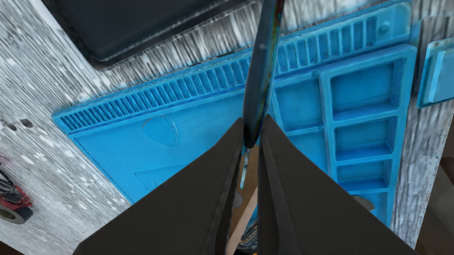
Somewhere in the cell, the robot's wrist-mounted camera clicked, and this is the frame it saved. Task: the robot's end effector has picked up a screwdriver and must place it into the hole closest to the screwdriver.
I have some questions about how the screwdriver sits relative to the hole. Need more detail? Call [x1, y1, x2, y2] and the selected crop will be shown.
[180, 130, 290, 240]
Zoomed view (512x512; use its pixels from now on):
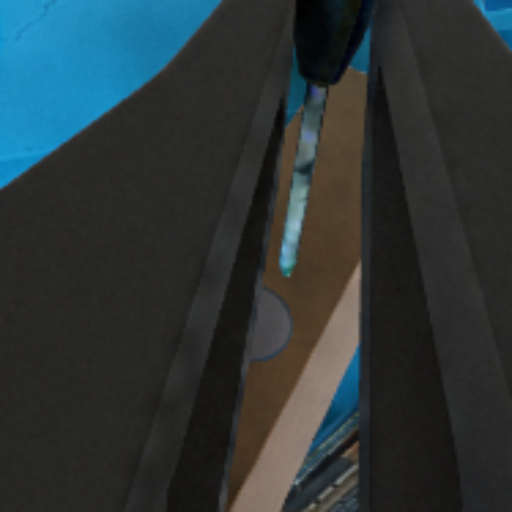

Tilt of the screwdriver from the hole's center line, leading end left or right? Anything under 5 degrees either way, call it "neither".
neither

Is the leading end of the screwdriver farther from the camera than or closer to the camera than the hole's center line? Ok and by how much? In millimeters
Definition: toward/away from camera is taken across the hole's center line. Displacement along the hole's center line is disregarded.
Closer, 3 mm
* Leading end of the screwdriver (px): (285, 274)
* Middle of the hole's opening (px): (247, 320)
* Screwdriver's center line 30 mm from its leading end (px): (315, 99)
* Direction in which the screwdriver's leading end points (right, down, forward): [-0.07, 0.83, 0.55]
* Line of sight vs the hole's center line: 35 degrees
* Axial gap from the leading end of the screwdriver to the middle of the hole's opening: 15 mm
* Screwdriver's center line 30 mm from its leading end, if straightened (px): (319, 102)
